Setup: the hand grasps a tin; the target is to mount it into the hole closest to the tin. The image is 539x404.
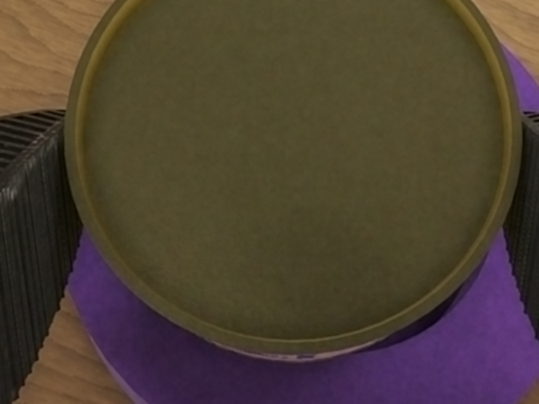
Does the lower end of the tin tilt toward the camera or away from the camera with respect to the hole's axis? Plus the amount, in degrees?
away, 10°
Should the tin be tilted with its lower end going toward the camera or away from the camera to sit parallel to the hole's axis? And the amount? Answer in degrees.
toward, 10°
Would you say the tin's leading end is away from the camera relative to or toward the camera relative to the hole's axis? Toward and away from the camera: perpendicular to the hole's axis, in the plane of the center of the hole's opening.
toward
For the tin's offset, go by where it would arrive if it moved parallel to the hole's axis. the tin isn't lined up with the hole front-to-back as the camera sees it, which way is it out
forward, toward the camera
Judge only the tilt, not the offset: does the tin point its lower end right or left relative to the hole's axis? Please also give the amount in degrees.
right, 4°
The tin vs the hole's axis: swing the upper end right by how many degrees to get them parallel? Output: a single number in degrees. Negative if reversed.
4
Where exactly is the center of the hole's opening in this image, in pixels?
(333, 178)
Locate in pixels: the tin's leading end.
(295, 176)
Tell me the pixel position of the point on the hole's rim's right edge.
(492, 238)
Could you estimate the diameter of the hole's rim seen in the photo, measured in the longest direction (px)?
342 px
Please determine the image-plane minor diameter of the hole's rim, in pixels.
312 px
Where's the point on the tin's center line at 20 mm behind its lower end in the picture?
(295, 149)
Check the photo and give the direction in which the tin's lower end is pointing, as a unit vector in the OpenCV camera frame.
[-0.04, 0.34, 0.94]
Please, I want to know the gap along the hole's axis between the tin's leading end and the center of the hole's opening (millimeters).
12 mm
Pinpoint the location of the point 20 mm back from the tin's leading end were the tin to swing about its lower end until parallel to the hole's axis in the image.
(308, 136)
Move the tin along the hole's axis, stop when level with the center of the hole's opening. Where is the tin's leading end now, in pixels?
(289, 196)
